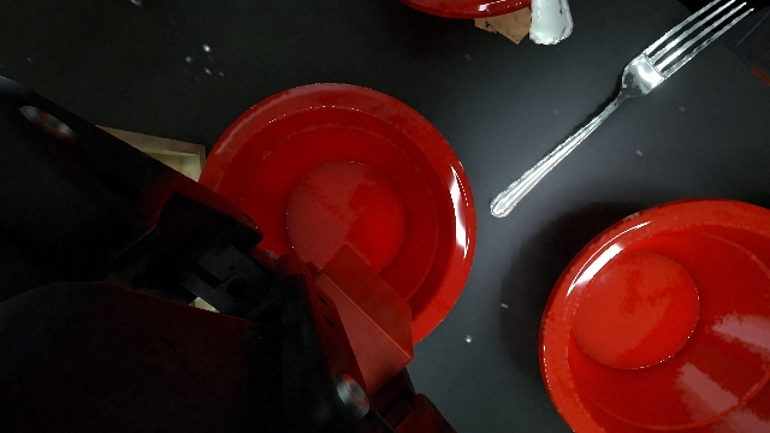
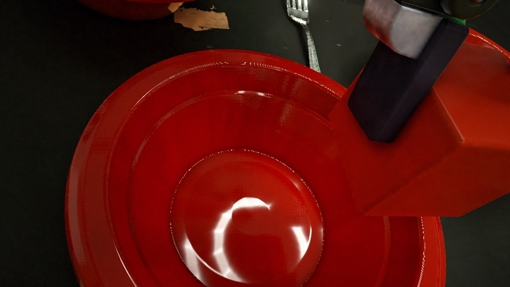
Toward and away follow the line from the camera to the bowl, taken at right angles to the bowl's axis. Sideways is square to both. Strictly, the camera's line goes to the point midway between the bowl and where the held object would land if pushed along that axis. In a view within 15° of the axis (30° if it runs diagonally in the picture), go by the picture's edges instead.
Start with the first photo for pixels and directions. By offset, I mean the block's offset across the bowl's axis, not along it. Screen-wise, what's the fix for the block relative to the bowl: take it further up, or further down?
Take it further up on the screen.
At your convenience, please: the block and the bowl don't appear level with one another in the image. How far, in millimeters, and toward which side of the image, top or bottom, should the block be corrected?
Toward the top, 31.3 mm
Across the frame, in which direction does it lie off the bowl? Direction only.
right
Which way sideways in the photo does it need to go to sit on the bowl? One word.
left
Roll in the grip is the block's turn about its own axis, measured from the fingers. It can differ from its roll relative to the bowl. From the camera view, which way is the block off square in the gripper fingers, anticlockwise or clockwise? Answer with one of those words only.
anticlockwise
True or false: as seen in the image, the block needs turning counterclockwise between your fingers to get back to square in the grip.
False
